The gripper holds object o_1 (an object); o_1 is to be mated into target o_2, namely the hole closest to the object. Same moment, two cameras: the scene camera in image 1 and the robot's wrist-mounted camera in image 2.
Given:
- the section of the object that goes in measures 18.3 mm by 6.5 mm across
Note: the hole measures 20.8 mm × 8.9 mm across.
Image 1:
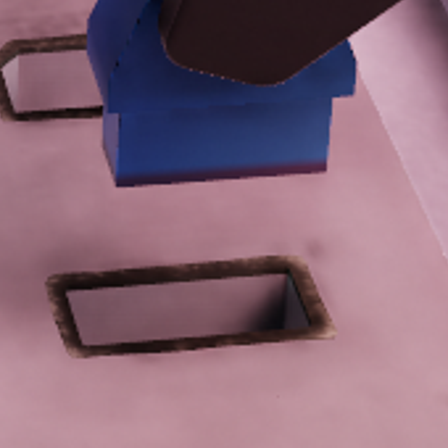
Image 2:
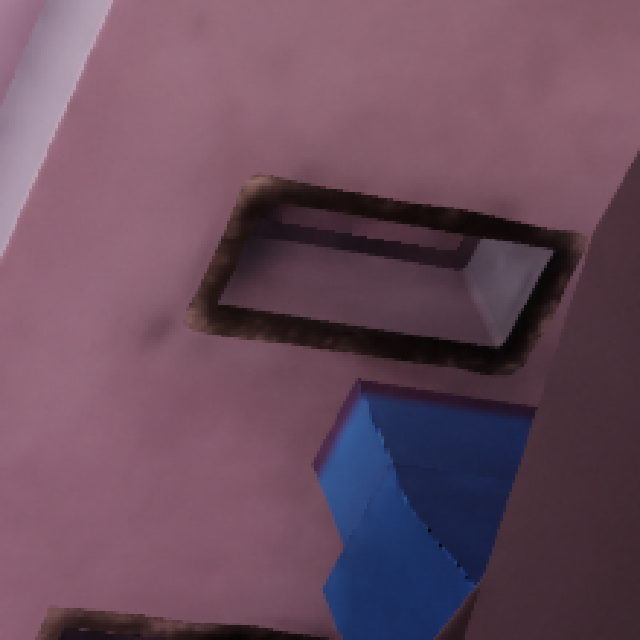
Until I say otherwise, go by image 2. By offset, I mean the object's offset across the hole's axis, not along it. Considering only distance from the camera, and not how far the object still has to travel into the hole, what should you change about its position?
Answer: Move it farther from the camera
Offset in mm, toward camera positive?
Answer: 2.0 mm
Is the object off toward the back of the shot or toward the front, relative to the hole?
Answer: Toward the front
